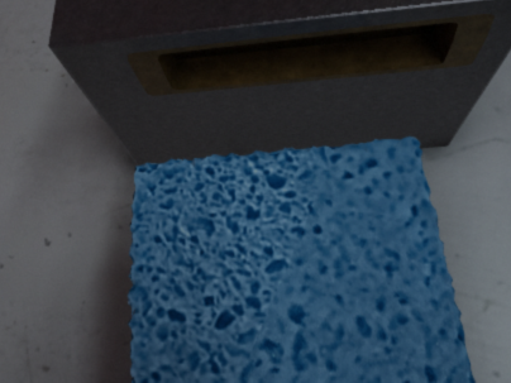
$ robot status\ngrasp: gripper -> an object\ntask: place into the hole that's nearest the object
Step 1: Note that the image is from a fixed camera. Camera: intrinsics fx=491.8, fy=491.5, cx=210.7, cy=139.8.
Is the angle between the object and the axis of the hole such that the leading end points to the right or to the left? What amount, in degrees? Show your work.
Leading end at [272, 156]
50 mm back along its center line: [294, 350]
If it were straight, that would be at [287, 350]
The difference has a component of 6.1 px to the right
At about 4.24 px/mm, that's 6.1 / 4.24 = 1.4 mm
Its back end leans asin(1.4 / 50) = 2° that way, so its leading end points to the left
Final answer: 2° left
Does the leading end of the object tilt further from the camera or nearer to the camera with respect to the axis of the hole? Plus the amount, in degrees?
4° nearer
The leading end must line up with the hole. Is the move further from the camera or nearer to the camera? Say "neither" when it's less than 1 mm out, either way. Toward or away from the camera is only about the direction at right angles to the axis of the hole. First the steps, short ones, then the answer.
Leading end at [272, 156], hole at [302, 59]
Gap along the axis ≈ 22.9 mm
Pushed straight in, it lands at [267, 87]
Its miss has a component of 23.3 px further from the camera
Scale that way ≈ 1.91 px/mm
Offset = 23.3 / 1.91 = 12.2 mm
Final answer: nearer
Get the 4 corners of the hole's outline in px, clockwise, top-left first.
[155, 53], [462, 21], [442, 64], [171, 90]
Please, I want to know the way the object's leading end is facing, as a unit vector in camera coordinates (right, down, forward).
[-0.06, -0.92, 0.39]
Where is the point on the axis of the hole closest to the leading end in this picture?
[311, 133]
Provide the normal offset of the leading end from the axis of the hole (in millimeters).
16.3
